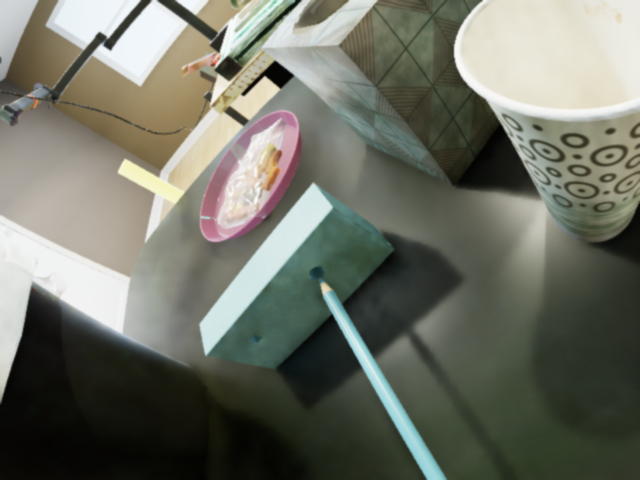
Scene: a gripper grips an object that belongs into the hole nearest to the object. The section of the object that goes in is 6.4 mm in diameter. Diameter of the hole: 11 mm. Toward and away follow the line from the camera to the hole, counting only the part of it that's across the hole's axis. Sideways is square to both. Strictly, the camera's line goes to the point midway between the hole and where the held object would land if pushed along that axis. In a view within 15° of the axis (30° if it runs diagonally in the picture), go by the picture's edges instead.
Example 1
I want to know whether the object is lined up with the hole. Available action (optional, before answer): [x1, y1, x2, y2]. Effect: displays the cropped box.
[280, 220, 380, 320]
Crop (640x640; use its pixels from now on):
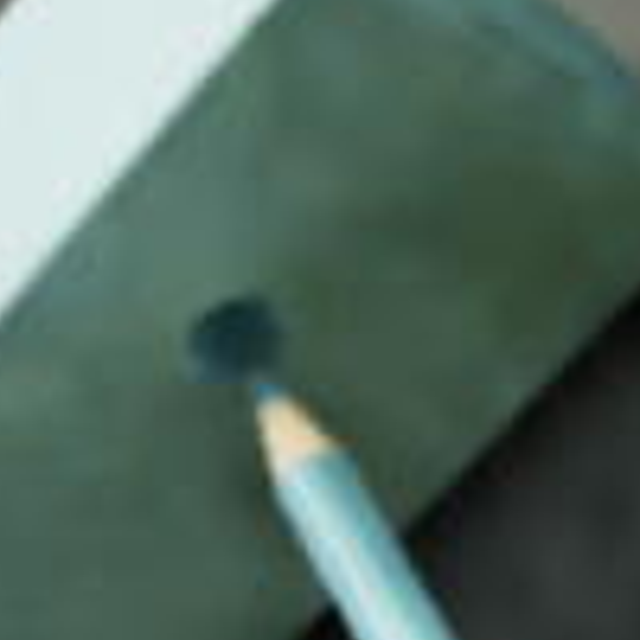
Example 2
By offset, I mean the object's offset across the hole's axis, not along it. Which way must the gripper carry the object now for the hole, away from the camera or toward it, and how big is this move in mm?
Away from the camera, 2.8 mm.
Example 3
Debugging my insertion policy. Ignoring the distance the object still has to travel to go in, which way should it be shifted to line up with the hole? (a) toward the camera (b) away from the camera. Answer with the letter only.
b
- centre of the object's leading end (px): (254, 374)
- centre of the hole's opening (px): (235, 340)
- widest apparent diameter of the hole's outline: 113 px
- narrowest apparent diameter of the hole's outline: 75 px
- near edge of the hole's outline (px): (216, 306)
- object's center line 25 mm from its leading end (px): (361, 563)
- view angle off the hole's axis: 48 degrees
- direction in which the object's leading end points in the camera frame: [-0.37, -0.58, 0.73]
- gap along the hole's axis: 7.5 mm
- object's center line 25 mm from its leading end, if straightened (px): (362, 563)
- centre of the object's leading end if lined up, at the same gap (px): (264, 391)
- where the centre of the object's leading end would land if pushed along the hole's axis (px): (225, 323)
